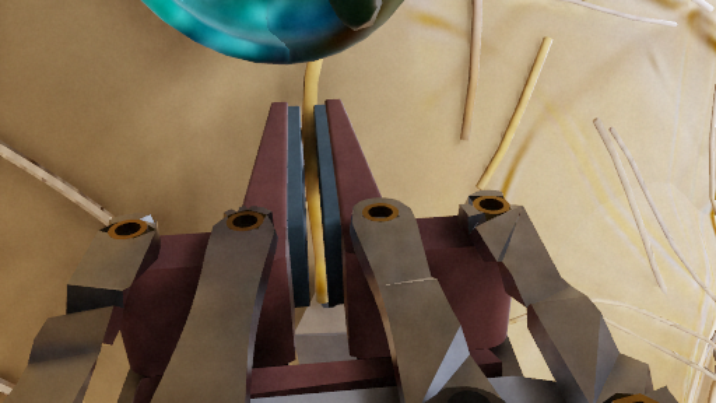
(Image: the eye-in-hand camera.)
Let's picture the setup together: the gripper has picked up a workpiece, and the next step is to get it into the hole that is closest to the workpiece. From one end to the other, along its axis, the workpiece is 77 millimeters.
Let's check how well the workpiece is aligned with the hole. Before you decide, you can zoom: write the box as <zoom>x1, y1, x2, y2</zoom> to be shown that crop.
<zoom>260, 200, 400, 340</zoom>
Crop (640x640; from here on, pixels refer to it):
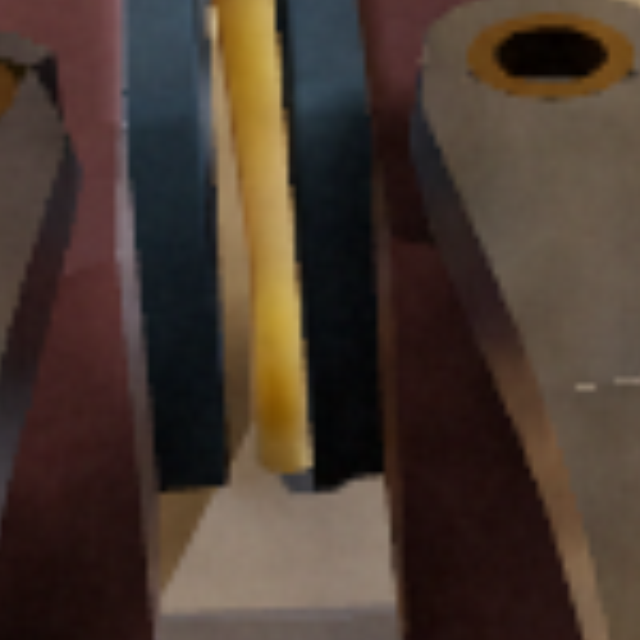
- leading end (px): (283, 463)
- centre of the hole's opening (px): (321, 473)
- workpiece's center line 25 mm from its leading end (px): (267, 98)
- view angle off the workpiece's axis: 63 degrees
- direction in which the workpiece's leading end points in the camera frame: [0.02, 0.95, 0.31]

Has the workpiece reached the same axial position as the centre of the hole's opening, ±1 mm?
yes
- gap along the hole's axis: 0.4 mm
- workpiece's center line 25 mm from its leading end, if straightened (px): (212, 105)
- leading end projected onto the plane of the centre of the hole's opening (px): (284, 468)

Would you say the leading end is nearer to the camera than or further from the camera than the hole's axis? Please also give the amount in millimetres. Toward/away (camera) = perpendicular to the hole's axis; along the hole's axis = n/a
further, 1.7 mm

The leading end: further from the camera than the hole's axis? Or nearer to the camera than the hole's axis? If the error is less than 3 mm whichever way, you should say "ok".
ok

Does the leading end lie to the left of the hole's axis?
yes

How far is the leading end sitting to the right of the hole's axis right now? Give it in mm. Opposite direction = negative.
-2.3

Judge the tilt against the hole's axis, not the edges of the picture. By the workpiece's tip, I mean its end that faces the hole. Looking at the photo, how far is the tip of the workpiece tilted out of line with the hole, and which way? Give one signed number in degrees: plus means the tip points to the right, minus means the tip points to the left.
-8°

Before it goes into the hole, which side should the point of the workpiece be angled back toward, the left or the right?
It should be angled back toward the right.
